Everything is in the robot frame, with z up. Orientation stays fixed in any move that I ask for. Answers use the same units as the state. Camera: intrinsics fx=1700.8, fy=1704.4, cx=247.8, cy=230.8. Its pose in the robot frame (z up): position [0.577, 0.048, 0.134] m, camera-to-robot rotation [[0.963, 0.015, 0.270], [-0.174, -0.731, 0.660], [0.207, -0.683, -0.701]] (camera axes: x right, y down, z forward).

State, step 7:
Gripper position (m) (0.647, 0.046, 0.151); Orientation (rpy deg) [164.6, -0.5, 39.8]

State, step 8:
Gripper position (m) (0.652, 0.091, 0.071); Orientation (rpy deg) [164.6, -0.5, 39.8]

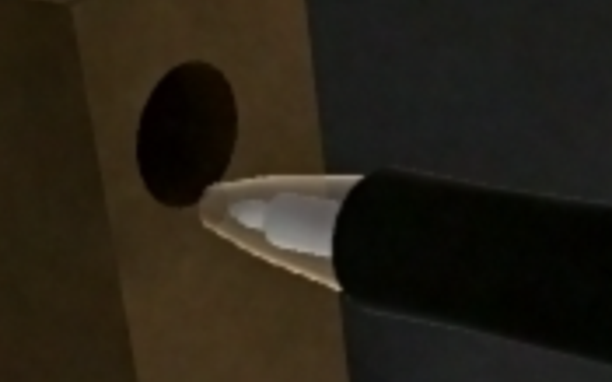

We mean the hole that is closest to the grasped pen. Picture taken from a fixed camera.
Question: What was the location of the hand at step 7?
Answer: (0.647, 0.046, 0.151)

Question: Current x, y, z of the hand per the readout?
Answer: (0.652, 0.091, 0.071)
